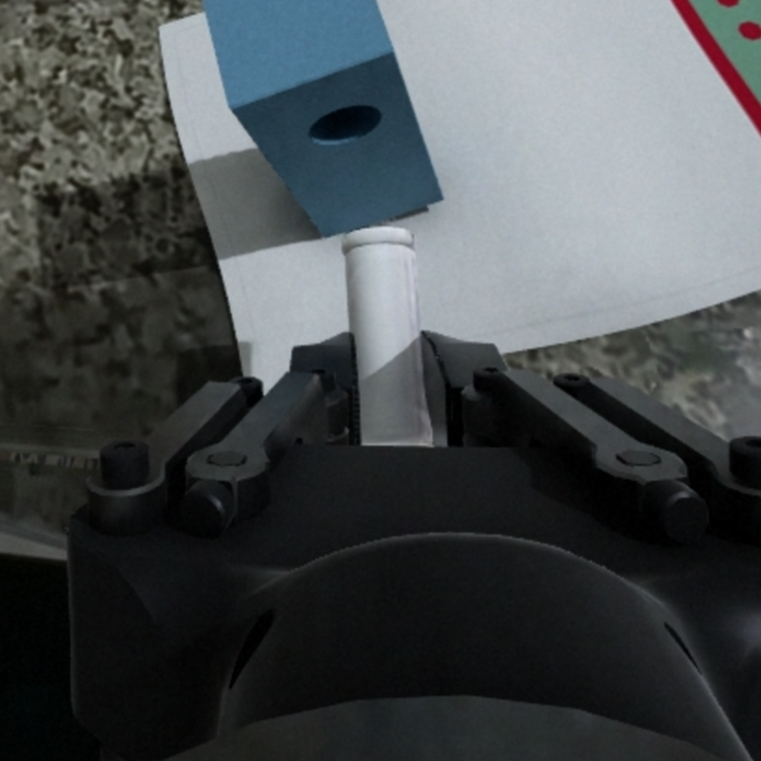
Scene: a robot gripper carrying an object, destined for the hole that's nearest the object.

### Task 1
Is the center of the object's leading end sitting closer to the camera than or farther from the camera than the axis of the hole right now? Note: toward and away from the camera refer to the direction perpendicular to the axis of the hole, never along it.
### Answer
Farther

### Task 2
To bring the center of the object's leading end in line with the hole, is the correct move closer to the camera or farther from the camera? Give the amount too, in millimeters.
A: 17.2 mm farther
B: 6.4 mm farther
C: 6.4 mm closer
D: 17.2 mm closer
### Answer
C

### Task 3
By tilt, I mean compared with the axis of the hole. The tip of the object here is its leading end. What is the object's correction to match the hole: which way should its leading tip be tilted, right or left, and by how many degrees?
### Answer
Left, 13 degrees

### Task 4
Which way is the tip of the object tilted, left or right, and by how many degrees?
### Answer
Right, 13 degrees
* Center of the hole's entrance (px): (345, 125)
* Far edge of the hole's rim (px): (350, 141)
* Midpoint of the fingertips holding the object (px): (385, 341)
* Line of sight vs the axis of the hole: 63°
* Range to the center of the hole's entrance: 24.5 cm
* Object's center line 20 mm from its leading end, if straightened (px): (402, 314)
